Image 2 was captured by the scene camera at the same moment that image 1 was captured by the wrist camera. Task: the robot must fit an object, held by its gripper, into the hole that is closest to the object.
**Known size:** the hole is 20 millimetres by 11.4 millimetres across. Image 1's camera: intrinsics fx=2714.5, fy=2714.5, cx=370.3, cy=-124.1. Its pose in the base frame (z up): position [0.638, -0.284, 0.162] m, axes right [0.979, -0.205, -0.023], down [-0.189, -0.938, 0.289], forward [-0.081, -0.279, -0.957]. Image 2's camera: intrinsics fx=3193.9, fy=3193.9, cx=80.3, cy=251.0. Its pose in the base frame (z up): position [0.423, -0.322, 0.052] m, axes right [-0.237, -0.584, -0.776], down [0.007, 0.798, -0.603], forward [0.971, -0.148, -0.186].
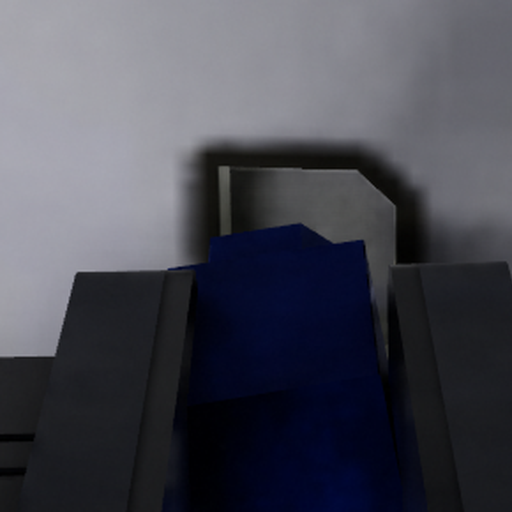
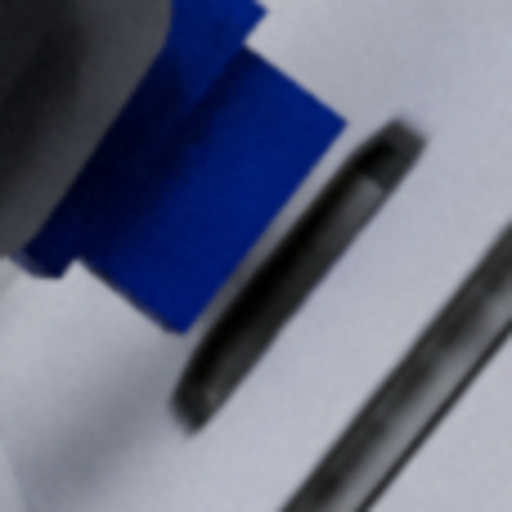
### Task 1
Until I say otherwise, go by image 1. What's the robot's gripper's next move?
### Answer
Swing the object's back end 4.1° left, pivoting on its leading end. Turn it 9.3° clockwise, as seen from its back end. Then guide it straight in.
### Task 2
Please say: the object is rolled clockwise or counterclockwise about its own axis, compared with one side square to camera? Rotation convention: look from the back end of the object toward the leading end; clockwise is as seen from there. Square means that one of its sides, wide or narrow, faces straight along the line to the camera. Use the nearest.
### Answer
Counterclockwise
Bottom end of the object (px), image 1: (293, 345)
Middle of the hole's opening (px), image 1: (307, 312)
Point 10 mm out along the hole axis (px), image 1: (300, 385)
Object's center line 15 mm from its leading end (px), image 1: (299, 464)
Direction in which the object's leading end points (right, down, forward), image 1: [-0.05, -0.29, 0.95]
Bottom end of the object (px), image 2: (254, 230)
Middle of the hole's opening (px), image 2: (292, 270)
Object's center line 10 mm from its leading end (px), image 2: (130, 130)
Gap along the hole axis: 3.7 mm
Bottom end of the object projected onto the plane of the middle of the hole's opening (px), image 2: (299, 265)
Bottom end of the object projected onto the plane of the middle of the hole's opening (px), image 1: (296, 319)
